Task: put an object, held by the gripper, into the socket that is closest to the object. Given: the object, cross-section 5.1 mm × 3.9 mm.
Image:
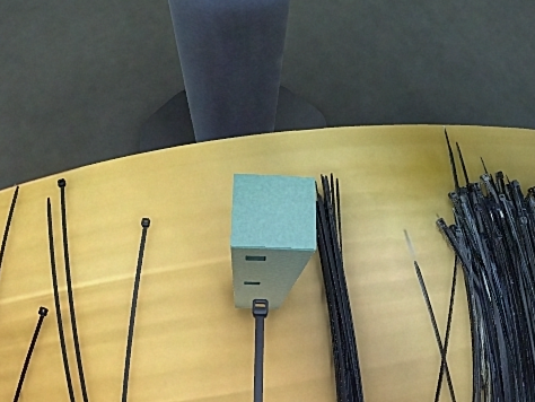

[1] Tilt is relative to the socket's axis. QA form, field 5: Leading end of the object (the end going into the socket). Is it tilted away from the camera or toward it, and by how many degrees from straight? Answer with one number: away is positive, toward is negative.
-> 12.3°

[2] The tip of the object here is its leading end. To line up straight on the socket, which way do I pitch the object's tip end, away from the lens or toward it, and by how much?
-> Toward the lens, 12.3°

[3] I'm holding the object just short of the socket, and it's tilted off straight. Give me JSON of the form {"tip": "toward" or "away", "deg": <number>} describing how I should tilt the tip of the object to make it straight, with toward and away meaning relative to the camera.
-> {"tip": "toward", "deg": 12.3}

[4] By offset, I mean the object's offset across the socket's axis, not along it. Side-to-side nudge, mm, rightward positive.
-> -1.9 mm

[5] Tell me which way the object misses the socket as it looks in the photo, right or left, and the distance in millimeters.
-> Right, 1.9 millimeters

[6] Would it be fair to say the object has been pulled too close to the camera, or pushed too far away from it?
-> pulled

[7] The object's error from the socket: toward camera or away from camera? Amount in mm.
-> Toward camera, 3.6 mm.
